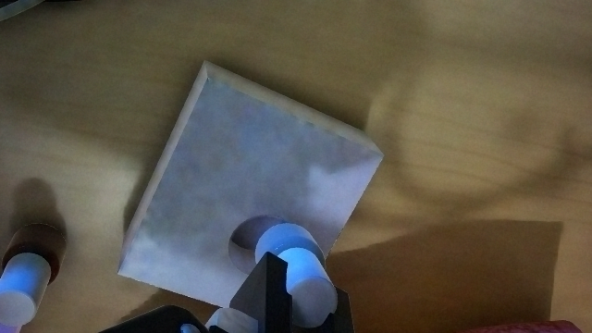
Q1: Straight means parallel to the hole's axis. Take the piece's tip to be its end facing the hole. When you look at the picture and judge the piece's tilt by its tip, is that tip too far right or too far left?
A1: The tip is too far left.
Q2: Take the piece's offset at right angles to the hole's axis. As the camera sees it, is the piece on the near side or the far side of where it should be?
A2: the near side
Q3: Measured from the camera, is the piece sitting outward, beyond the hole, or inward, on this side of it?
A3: Inward
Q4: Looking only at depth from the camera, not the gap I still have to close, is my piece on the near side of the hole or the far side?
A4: It's on the near side.
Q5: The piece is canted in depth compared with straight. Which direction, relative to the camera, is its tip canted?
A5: Away from the camera
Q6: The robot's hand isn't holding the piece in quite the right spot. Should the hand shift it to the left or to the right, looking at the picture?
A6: It should shift it to the left.
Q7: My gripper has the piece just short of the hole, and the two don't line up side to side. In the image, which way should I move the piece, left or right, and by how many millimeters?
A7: Left, 6.7 mm
